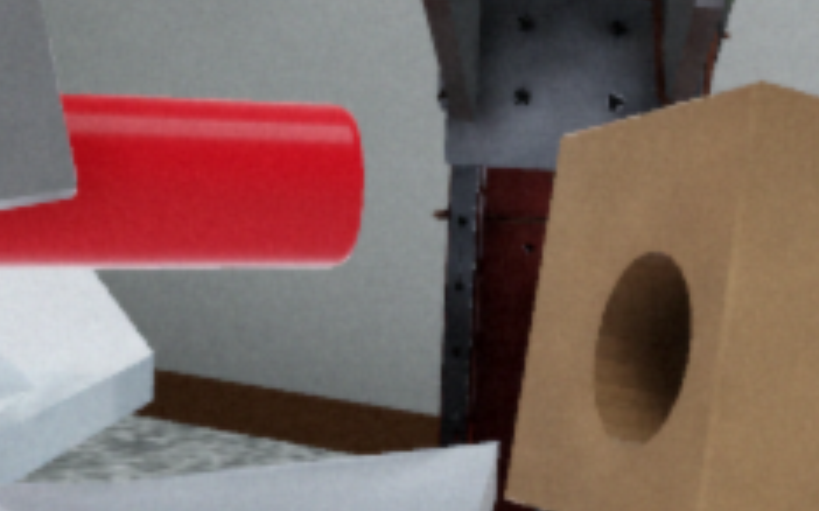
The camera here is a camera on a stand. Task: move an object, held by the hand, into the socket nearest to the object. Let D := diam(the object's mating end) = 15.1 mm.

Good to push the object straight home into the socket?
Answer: Not yet. Tilt the object's rear end 11° toward the top of the picture, pivoting on its leading end. Move the object 9.7 mm toward the bottom of the picture. Then push it straight in.
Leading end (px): [345, 185]
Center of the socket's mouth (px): [639, 348]
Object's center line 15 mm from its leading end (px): [180, 182]
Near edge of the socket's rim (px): [688, 361]
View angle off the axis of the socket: 62°
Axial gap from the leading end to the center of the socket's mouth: 33.2 mm
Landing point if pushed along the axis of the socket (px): [656, 253]
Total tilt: 11°
